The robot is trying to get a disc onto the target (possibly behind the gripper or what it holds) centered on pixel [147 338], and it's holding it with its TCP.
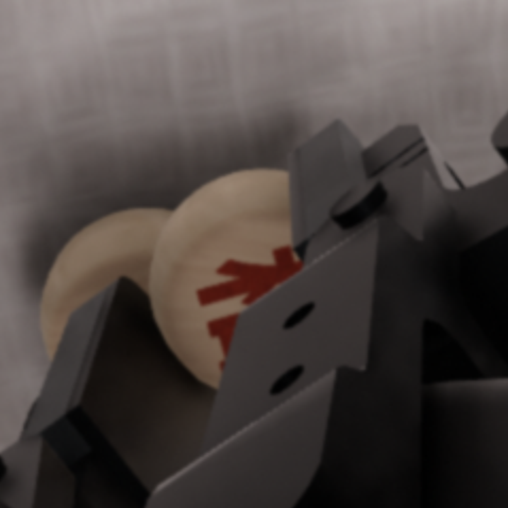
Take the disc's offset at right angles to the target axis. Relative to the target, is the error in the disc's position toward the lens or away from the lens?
Toward the lens
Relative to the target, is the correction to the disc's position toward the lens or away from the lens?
Away from the lens
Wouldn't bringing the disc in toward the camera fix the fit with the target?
No
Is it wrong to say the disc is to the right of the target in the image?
No
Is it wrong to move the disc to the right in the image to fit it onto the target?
Yes
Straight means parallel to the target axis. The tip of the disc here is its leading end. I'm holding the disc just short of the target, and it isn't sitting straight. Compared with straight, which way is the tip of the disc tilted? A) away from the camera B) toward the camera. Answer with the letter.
A
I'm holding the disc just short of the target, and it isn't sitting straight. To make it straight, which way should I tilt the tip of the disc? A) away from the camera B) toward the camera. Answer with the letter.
B
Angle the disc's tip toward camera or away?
toward
